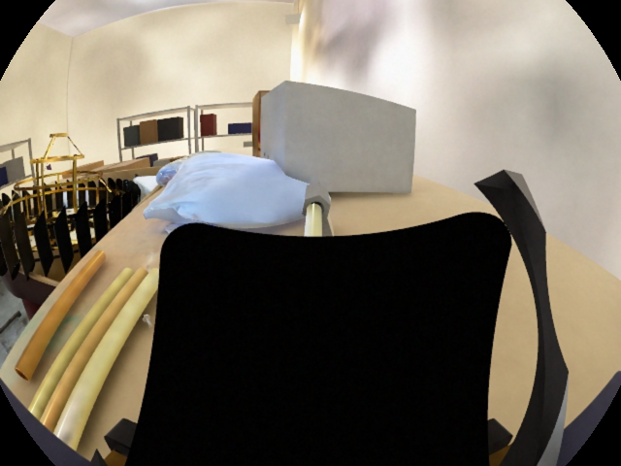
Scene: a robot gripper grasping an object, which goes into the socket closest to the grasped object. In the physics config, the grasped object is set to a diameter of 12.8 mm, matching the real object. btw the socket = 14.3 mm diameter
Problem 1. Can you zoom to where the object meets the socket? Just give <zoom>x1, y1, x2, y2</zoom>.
<zoom>270, 170, 370, 270</zoom>
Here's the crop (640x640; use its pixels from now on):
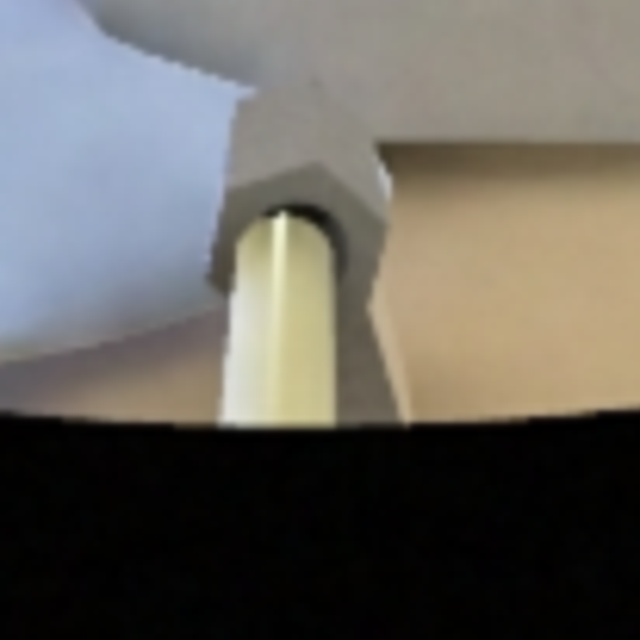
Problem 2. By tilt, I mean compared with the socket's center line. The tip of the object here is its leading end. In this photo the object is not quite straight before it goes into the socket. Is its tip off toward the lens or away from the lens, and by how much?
Toward the lens, 9°
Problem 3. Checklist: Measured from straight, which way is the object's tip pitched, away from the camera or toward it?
The tip is pitched 9° toward the camera.
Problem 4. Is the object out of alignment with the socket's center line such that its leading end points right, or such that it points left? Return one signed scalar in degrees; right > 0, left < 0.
1
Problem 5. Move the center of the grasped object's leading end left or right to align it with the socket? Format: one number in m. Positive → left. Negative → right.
-0.0016
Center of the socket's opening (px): (296, 253)
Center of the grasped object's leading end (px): (284, 258)
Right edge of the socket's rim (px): (349, 253)
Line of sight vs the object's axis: 28°
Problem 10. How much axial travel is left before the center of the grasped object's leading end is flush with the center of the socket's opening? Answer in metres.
Hard to tell from this far: probably 0.0000 to 0.0200 m. A closer look would settle it.
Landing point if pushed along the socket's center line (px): (284, 253)
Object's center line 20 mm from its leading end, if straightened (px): (283, 312)
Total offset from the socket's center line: 0.0016 m
